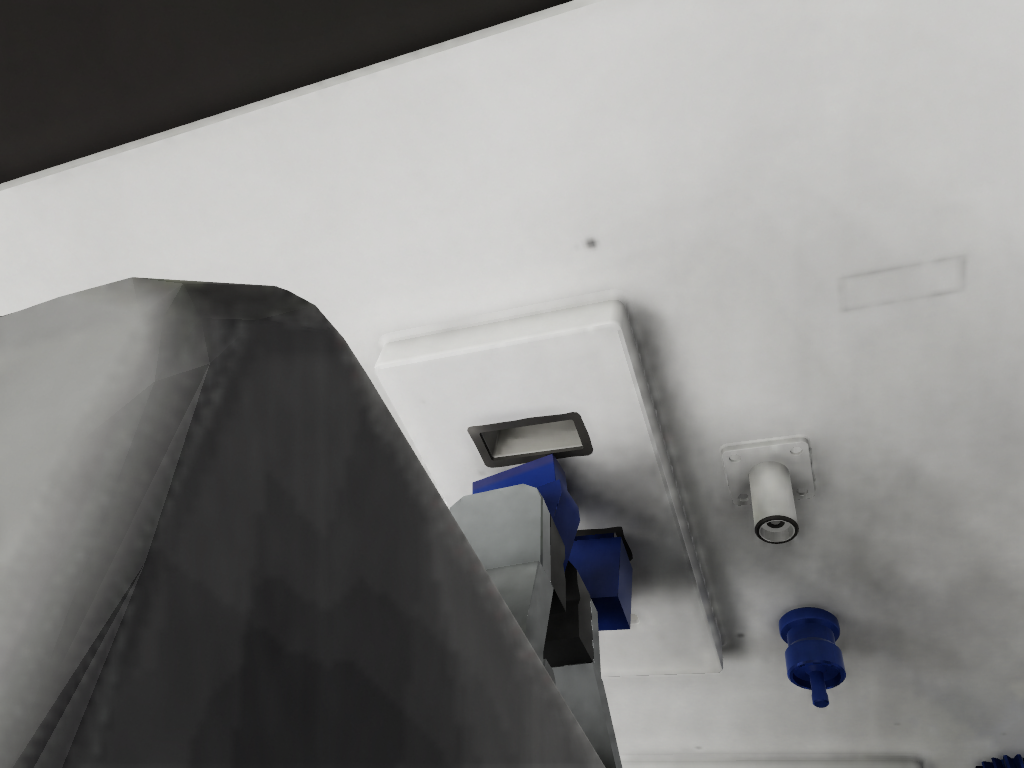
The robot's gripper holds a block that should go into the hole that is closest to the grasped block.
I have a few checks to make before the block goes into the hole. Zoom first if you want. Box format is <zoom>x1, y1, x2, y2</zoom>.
<zoom>420, 330, 620, 530</zoom>
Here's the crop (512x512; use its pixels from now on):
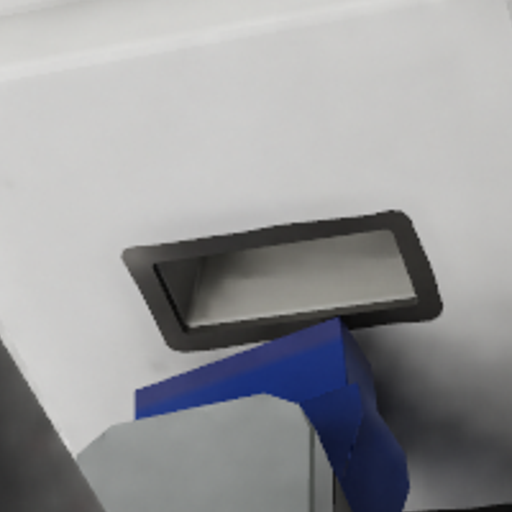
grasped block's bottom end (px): [252, 378]
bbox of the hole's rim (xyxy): [149, 227, 420, 336]
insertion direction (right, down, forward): [0.15, -0.64, 0.75]
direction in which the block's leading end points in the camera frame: [-0.04, -0.65, 0.76]
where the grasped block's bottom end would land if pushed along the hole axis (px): [257, 351]
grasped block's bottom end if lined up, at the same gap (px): [279, 310]
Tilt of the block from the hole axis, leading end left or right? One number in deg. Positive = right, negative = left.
-11
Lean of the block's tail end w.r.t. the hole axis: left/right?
right
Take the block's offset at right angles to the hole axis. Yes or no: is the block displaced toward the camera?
No
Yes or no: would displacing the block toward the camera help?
Yes
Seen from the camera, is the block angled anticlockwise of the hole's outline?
Yes
